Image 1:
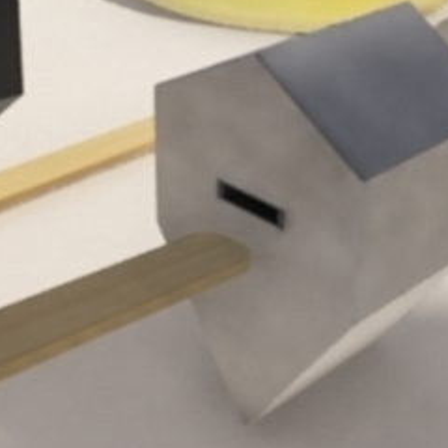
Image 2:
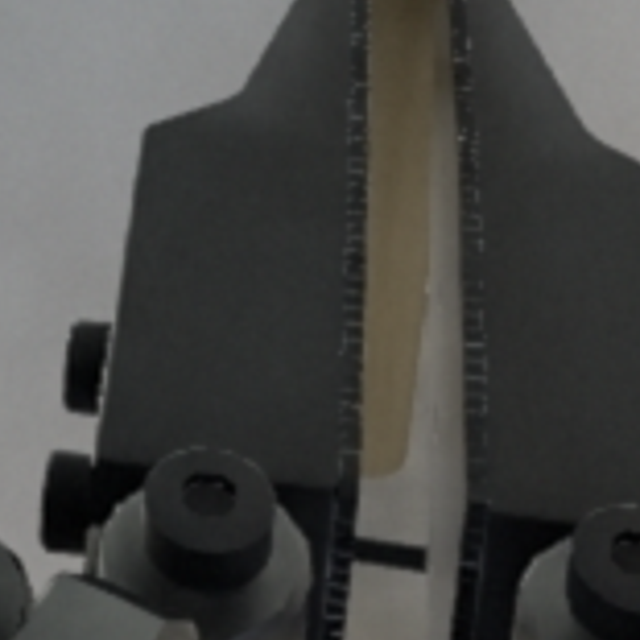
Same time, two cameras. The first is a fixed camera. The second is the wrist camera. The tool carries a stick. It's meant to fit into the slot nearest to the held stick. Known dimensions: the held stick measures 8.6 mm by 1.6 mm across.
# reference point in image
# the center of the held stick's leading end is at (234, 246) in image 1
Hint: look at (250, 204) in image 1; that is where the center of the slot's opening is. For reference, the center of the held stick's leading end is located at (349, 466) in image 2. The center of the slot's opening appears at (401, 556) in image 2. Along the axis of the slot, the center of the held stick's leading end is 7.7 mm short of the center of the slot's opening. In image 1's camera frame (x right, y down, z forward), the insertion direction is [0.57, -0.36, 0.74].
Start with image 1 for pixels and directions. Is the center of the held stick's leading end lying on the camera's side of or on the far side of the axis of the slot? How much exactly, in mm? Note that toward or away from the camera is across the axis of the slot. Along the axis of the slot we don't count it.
3.3 mm to the camera's side

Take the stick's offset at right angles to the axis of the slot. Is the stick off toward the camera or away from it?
toward

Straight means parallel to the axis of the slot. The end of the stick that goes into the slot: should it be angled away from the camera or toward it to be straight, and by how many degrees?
Toward the camera, 4°
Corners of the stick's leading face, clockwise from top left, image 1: (209, 228), (260, 252), (259, 264), (208, 240)
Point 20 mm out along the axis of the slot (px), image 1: (122, 264)
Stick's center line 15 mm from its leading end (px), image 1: (135, 287)
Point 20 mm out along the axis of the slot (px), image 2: (427, 360)
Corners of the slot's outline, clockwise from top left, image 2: (343, 536), (459, 554), (460, 576), (342, 558)
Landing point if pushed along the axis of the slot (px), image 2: (340, 540)
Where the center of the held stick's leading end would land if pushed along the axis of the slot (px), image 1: (279, 223)

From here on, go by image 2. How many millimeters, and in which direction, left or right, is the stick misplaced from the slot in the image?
5.0 mm, left

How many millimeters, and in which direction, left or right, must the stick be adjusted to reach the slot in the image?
5.0 mm, right

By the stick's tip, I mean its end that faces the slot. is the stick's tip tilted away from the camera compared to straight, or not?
yes

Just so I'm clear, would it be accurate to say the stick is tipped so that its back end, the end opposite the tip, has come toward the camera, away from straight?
Yes
